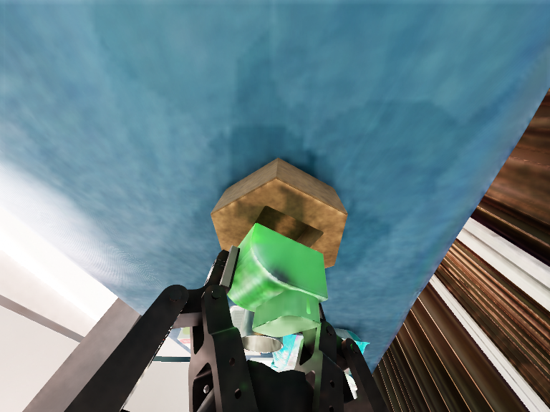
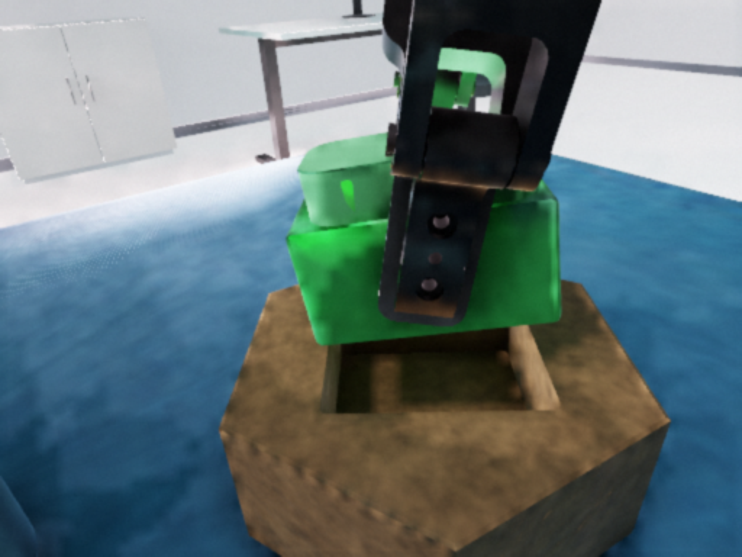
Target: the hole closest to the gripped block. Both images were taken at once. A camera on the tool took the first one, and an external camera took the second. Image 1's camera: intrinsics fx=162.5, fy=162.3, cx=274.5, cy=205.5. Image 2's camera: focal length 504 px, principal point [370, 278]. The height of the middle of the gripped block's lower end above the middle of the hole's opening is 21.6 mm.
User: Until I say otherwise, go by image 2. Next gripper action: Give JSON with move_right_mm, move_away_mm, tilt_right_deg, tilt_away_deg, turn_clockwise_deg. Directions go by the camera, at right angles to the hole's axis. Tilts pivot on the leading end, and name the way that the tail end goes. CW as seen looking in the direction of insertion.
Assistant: {"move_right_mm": 0.1, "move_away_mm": -6.7, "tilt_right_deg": 8, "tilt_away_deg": 1, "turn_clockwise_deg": -3}
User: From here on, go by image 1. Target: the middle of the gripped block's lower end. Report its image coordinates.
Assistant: [271, 257]
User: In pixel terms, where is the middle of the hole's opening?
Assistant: [278, 242]
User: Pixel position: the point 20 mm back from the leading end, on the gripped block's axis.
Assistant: [268, 279]
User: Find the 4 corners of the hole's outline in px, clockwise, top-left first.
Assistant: [265, 204], [324, 232], [287, 270], [237, 251]
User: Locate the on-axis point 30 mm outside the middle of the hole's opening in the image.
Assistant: [277, 268]
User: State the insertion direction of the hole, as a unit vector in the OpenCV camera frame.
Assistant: [0.05, -0.55, 0.83]
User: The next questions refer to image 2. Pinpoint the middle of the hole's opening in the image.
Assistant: [430, 342]
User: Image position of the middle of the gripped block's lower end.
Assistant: [430, 276]
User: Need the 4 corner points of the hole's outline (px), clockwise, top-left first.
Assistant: [335, 295], [513, 290], [563, 409], [317, 414]
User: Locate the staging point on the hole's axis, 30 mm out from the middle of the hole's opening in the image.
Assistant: [431, 264]
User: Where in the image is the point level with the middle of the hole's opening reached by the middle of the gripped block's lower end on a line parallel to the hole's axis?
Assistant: [430, 330]
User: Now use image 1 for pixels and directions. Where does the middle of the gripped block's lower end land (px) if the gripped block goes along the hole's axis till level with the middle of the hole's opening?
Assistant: [272, 239]
